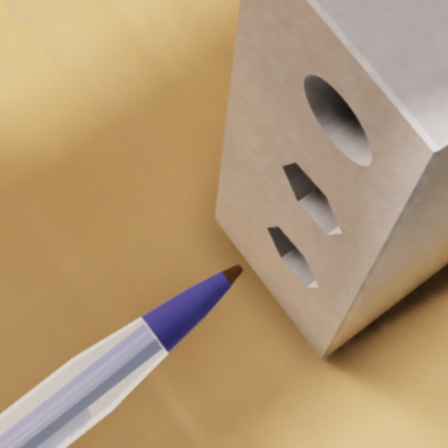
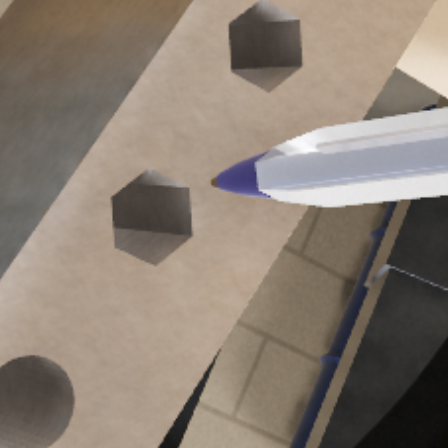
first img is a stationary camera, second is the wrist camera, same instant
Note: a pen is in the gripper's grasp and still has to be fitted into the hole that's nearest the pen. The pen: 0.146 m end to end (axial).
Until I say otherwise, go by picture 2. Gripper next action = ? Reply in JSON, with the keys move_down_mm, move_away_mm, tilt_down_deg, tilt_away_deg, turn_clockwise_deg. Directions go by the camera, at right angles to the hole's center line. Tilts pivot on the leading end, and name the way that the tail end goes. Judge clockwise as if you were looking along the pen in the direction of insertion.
{"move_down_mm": 4.4, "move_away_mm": -1.8, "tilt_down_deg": 6, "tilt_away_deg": -2, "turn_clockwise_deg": 0}
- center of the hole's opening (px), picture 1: x=311, y=199
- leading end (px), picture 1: x=242, y=266
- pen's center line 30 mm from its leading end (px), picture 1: x=34, y=429
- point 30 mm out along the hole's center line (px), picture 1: x=100, y=349
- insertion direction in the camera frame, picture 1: [0.78, -0.52, 0.33]
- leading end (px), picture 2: x=213, y=182
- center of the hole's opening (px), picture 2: x=152, y=216
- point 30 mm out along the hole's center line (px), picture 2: x=286, y=229
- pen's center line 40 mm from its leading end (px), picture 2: x=430, y=153
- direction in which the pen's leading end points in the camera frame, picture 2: [-0.65, 0.10, 0.75]
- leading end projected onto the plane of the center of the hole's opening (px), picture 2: x=169, y=180
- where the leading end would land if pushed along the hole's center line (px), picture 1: x=311, y=216
